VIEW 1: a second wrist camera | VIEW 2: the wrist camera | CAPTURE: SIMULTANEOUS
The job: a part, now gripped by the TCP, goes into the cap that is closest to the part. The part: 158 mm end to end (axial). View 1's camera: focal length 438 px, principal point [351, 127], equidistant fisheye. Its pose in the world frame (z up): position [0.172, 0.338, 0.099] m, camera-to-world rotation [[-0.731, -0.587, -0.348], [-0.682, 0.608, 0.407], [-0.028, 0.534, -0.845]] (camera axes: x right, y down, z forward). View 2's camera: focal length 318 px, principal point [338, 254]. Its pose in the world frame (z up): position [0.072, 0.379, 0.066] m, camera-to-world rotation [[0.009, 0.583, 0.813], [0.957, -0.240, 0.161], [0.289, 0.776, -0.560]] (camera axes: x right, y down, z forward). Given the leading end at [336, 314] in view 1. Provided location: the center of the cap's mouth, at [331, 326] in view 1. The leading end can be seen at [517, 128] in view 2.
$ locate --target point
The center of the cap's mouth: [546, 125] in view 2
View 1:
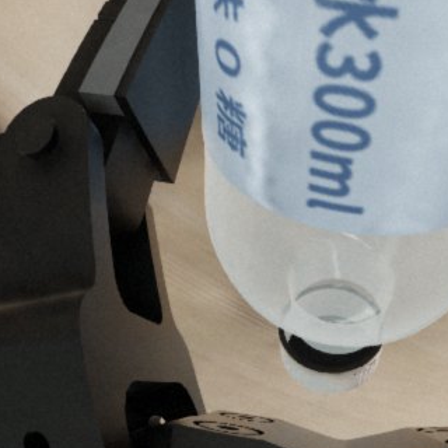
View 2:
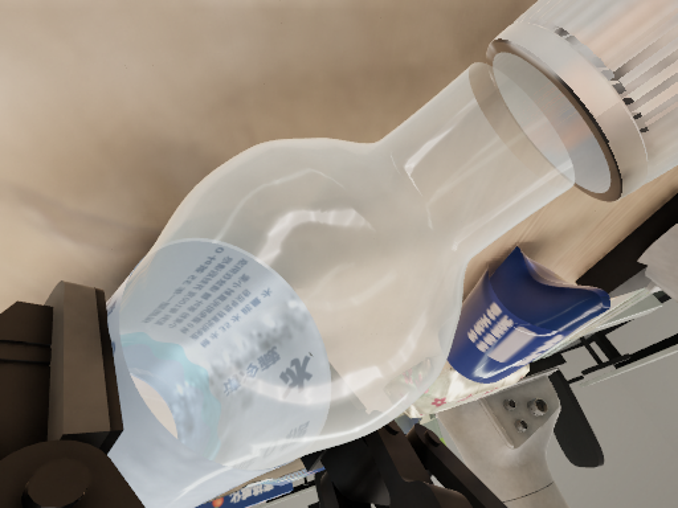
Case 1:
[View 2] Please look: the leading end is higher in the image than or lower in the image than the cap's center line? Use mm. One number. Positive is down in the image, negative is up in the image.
-2.4
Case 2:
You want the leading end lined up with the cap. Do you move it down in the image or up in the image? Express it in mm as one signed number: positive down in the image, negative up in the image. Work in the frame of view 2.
2.4
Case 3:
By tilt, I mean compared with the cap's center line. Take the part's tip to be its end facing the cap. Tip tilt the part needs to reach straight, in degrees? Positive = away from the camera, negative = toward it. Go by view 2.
-3°
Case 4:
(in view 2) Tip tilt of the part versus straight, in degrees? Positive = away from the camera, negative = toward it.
+3°
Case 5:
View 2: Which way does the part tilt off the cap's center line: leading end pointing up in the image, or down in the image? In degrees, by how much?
Up, 1°
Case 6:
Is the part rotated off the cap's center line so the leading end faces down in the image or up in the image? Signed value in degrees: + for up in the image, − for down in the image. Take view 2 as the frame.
1
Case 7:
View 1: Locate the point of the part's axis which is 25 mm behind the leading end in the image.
[343, 263]
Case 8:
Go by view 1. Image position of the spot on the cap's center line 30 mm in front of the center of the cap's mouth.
[334, 261]
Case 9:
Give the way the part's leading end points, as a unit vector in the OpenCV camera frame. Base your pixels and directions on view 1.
[-0.09, 0.81, 0.58]
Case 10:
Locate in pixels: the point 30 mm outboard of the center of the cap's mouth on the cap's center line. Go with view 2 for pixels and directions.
[397, 234]
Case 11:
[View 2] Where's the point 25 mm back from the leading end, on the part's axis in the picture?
[396, 221]
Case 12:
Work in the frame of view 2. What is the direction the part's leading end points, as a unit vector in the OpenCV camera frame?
[0.74, -0.58, -0.34]
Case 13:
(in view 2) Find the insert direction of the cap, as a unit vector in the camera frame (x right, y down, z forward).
[0.73, -0.56, -0.39]
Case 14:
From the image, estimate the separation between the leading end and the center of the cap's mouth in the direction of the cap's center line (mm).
3.3 mm
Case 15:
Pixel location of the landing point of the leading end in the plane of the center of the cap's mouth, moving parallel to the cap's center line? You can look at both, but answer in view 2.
[536, 113]
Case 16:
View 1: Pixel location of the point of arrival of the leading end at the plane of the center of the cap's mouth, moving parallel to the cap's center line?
[336, 320]
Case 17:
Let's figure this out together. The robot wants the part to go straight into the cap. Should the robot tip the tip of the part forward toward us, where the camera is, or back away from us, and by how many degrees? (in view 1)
Forward toward us, 3 degrees.
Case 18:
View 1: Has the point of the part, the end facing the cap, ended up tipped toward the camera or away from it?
Away from it
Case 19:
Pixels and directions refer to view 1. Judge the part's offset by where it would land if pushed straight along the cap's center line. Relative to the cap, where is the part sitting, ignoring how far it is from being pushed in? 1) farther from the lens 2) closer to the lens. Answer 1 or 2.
1
